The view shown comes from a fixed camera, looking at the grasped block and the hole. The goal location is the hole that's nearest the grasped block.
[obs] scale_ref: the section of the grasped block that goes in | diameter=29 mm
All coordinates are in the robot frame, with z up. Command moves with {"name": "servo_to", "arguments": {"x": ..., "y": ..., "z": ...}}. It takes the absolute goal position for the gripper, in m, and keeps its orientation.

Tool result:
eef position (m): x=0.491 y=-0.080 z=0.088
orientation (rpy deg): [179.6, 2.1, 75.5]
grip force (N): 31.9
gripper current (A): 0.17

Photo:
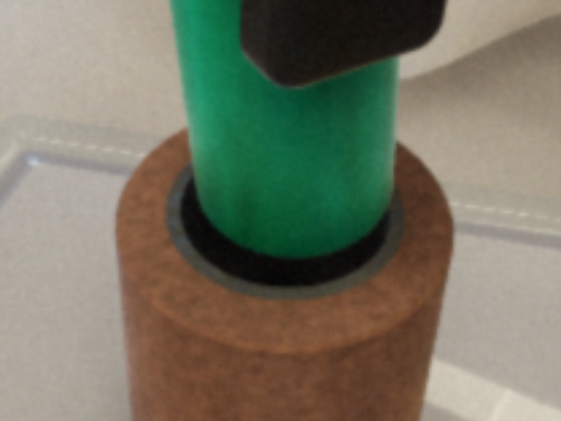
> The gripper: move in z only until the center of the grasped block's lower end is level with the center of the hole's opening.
{"name": "servo_to", "arguments": {"x": 0.491, "y": -0.080, "z": 0.085}}
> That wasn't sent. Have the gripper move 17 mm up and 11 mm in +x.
{"name": "servo_to", "arguments": {"x": 0.502, "y": -0.080, "z": 0.105}}
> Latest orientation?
[179.6, 2.1, 75.5]
